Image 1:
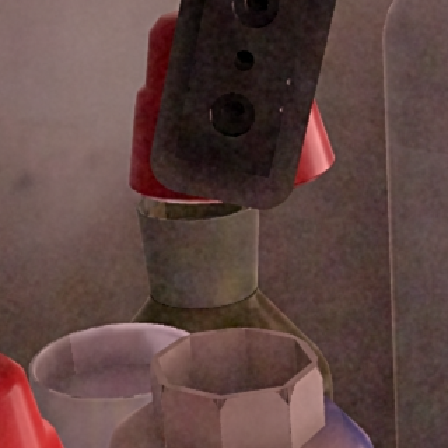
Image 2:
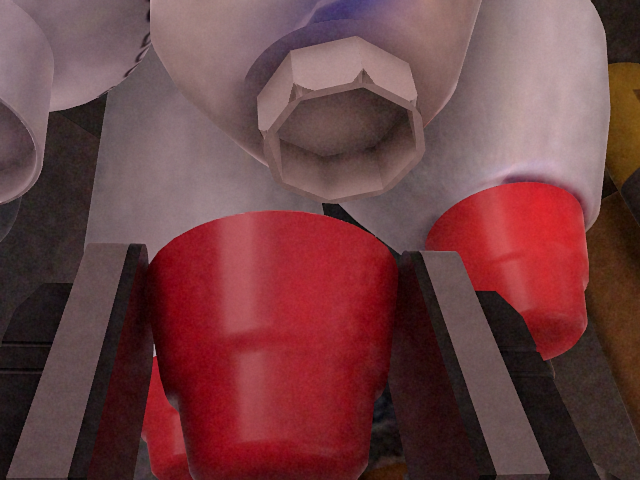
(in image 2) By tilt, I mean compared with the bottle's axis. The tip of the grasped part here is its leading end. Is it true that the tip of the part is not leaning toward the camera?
No

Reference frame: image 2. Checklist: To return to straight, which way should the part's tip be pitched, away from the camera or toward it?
The tip should be pitched 3.1° away from the camera.

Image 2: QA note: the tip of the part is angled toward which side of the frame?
Right

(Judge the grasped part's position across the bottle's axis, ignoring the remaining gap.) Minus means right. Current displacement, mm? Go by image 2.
13.3 mm

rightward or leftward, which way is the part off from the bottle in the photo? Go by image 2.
leftward

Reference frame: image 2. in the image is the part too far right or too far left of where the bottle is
too far left

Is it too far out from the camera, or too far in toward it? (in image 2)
Too far in toward the camera, 2.8 mm.
